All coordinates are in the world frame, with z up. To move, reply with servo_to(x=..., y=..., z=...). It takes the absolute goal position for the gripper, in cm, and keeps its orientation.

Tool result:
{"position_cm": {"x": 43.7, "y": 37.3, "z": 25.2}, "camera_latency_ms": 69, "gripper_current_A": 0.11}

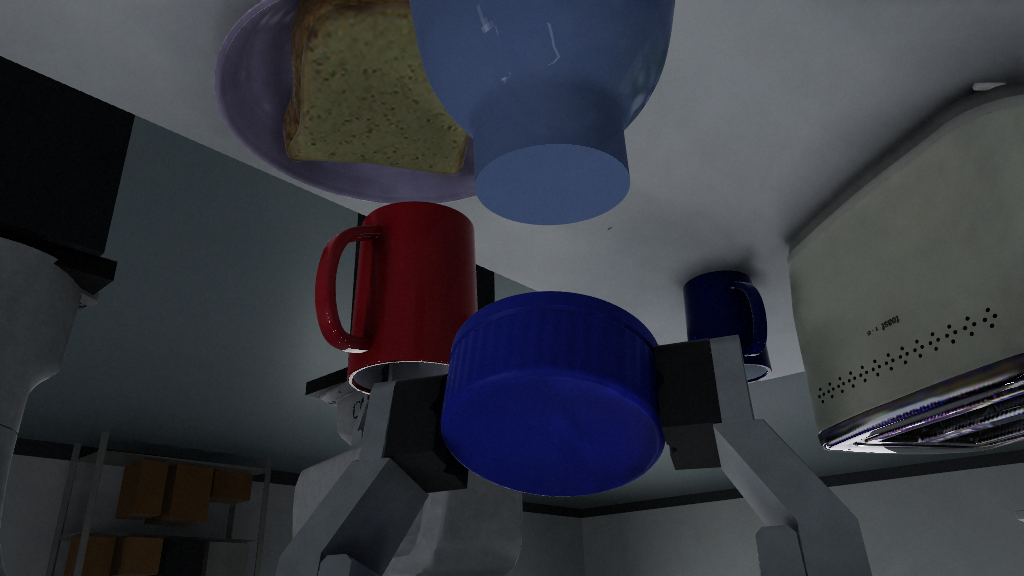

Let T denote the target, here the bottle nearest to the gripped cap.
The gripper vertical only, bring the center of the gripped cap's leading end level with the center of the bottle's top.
servo_to(x=43.7, y=37.3, z=20.9)

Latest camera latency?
69 ms

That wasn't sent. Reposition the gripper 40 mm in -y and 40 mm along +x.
servo_to(x=47.7, y=33.3, z=25.2)
